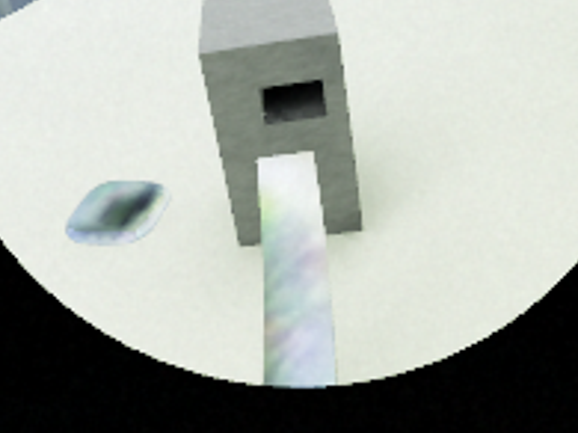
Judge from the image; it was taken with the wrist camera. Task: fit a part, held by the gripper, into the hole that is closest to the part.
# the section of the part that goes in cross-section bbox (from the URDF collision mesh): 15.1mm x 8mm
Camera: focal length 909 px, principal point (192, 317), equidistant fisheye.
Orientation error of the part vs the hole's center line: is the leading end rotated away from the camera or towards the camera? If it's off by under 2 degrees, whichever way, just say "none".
Towards

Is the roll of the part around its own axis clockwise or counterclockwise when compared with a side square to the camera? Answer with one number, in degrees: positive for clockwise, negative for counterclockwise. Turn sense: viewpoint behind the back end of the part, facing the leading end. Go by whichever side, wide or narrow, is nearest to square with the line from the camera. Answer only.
-1.9

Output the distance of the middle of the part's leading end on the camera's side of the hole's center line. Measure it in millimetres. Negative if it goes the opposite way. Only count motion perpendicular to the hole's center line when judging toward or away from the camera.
5.7

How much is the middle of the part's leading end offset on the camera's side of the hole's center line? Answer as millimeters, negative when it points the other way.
5.7

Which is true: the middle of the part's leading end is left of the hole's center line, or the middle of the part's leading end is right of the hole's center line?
Left

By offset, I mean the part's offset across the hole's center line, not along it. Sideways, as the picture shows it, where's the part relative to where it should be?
Too far left

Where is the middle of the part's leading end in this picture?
(286, 166)

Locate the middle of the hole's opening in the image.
(293, 102)

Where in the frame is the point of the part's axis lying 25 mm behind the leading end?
(292, 224)

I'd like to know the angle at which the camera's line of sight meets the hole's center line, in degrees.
25.7

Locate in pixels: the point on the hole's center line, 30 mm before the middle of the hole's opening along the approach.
(299, 146)

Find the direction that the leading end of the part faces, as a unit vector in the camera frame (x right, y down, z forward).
[0.02, -0.70, 0.71]

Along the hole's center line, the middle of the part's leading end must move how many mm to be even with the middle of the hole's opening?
51.4 mm

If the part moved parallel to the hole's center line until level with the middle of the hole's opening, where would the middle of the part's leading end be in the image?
(278, 87)

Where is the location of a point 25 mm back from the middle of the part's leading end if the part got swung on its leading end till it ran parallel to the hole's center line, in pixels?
(291, 216)

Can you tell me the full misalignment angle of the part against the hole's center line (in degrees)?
5.5

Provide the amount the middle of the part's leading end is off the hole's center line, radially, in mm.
7.0
